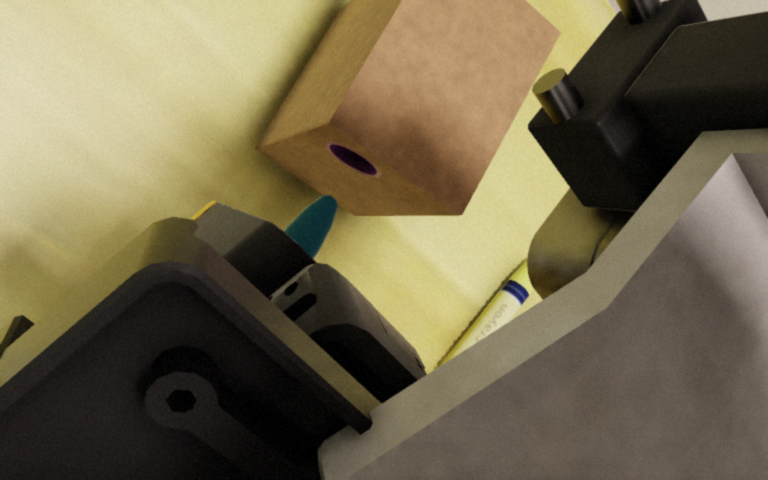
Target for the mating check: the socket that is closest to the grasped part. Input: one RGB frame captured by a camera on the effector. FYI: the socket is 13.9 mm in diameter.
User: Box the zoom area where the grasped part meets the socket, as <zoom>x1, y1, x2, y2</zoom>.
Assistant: <zoom>240, 120, 390, 270</zoom>
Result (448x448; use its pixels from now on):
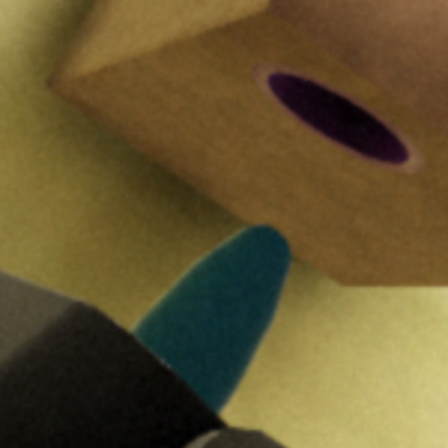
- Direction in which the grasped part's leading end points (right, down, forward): [0.52, -0.77, 0.38]
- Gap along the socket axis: 11.8 mm
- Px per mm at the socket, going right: 11.7
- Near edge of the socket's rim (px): (349, 100)

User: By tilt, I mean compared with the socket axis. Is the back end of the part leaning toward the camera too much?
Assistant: Yes

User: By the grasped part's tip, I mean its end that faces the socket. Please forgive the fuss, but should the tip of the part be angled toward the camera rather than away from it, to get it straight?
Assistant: Yes
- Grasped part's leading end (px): (273, 237)

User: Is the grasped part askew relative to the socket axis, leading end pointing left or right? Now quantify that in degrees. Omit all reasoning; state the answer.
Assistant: Right, 5°

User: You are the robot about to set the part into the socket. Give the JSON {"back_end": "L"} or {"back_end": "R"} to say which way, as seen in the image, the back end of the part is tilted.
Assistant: {"back_end": "L"}
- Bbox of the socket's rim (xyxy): [267, 72, 408, 163]

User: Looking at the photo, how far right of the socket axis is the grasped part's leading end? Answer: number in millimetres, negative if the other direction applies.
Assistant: 0.4

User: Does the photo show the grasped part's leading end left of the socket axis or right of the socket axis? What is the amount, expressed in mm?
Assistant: Right, 0.4 mm
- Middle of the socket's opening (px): (337, 119)
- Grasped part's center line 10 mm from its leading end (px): (208, 326)
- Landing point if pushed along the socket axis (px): (341, 121)
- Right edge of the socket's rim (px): (407, 160)
